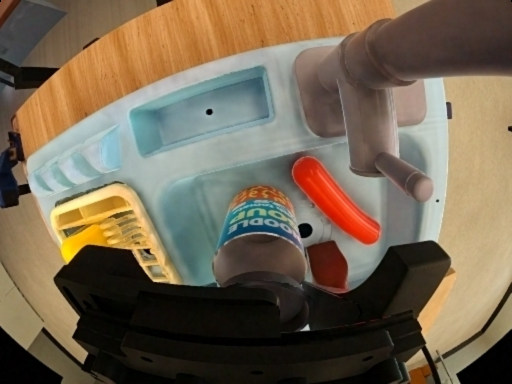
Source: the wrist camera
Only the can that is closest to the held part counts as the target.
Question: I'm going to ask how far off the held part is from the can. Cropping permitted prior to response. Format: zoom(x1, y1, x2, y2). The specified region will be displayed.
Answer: zoom(140, 180, 330, 370)
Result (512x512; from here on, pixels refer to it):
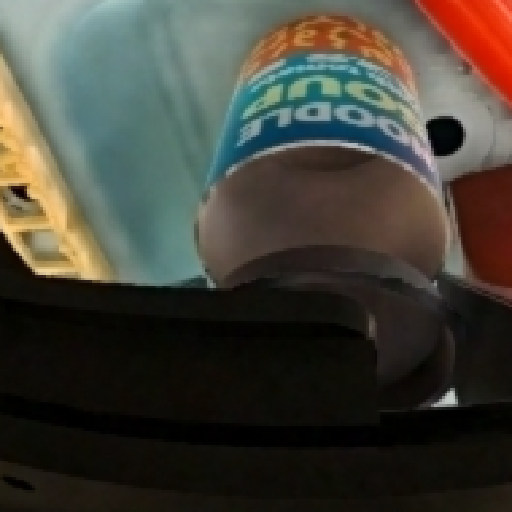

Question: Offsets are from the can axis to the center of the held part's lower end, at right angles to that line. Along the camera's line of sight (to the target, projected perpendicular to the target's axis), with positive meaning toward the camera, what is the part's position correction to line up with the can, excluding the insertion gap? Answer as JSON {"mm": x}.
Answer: {"mm": 17.2}

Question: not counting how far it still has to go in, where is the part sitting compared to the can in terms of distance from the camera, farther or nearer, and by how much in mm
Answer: farther, 17.2 mm

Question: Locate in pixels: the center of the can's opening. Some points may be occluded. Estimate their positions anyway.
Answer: [322, 248]

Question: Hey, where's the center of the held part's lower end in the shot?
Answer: [324, 332]

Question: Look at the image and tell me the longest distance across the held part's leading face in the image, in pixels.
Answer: 243 px

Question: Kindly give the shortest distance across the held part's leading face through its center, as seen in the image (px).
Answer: 150 px

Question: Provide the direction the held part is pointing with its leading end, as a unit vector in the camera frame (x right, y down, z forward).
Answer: [0.00, -0.37, 0.93]

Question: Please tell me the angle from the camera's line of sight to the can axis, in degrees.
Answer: 42°

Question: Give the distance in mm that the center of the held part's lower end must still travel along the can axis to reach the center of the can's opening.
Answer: 12.1 mm

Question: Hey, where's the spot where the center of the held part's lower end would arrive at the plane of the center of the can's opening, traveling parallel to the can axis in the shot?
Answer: [324, 296]

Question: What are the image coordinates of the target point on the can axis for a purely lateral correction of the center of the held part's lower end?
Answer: [321, 283]
